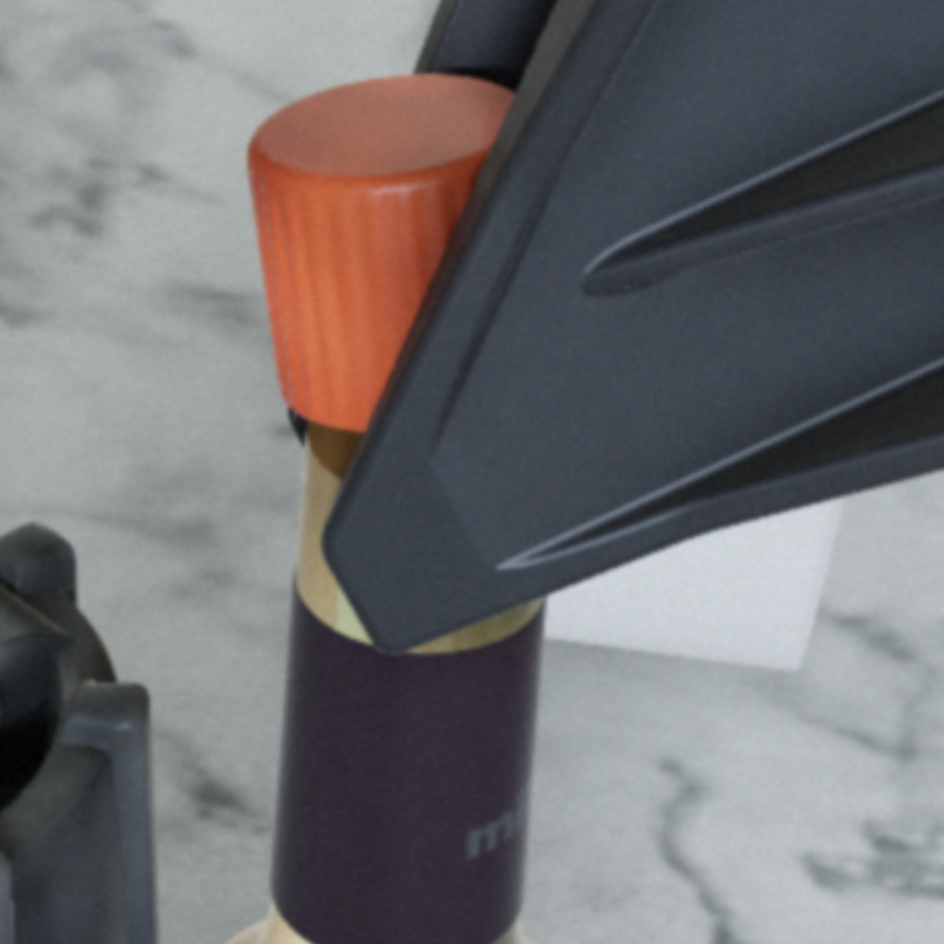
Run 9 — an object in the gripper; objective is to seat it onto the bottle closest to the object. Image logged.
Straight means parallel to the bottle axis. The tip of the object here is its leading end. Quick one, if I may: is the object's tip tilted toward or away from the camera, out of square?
Toward

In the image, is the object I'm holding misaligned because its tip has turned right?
Yes

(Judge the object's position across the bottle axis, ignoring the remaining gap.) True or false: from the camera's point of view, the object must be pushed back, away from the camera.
False

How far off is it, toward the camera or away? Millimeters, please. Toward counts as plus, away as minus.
-2.1 mm

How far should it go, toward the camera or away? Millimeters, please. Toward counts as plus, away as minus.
+2.1 mm

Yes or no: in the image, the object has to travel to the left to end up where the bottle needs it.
No

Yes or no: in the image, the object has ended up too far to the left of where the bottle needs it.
Yes
